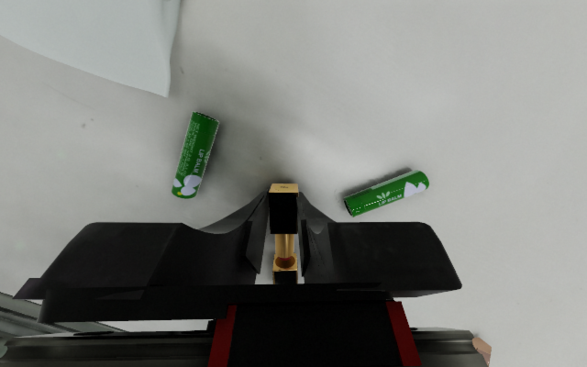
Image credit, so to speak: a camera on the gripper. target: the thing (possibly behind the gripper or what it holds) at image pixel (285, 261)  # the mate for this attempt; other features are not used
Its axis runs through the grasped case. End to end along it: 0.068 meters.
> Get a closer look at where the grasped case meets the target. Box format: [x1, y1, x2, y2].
[220, 180, 340, 300]
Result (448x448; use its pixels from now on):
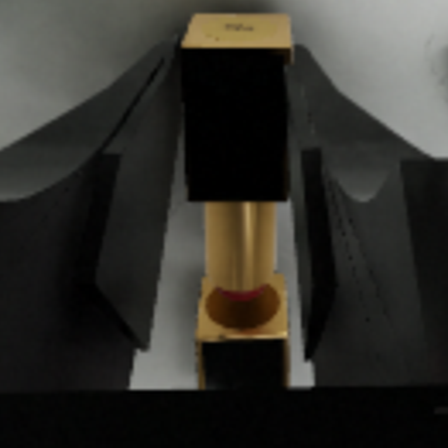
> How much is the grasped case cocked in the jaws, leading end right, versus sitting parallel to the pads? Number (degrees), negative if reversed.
0
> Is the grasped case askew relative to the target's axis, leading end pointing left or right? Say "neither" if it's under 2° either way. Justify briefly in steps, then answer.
Leading end at (240, 284)
50 mm back along its center line: (239, 103)
If it were straight, that would be at (234, 100)
The difference has a component of 5.1 px right
At about 4.37 px/mm, that's 5.1 / 4.37 = 1.2 mm
Its rear end leans asin(1.2 / 50) = 1° that way, so its leading end points left
Final answer: neither
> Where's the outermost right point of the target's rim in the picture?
(280, 300)
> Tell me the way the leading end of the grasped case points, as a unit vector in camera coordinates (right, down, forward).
[-0.01, 0.95, 0.30]
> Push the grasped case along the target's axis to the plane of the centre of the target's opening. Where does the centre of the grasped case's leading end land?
(241, 311)
